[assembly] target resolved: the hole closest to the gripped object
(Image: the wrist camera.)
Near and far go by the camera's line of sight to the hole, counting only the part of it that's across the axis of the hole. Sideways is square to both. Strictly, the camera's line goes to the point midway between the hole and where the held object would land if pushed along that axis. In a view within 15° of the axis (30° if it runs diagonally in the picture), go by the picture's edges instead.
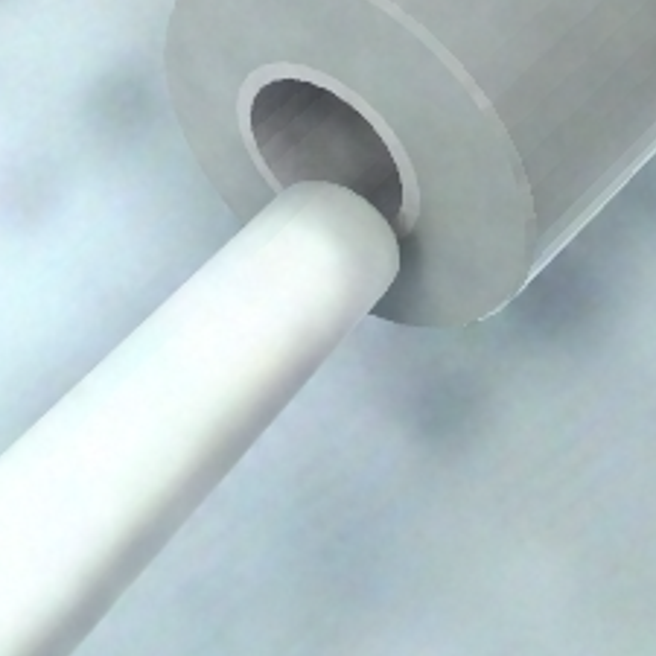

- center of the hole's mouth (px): [322, 157]
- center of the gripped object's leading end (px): [348, 224]
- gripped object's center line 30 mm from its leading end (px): [64, 524]
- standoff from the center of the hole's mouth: 1.4 mm
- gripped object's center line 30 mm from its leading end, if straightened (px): [44, 503]
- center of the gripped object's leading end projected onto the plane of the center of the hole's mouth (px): [360, 213]
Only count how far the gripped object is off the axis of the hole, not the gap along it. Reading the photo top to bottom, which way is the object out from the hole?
Toward the bottom
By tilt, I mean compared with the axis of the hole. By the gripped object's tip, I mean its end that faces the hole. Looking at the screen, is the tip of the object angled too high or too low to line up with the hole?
Too high
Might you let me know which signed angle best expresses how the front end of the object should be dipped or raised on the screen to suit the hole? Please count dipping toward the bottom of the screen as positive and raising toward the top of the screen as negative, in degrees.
+3°
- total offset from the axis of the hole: 5.0 mm
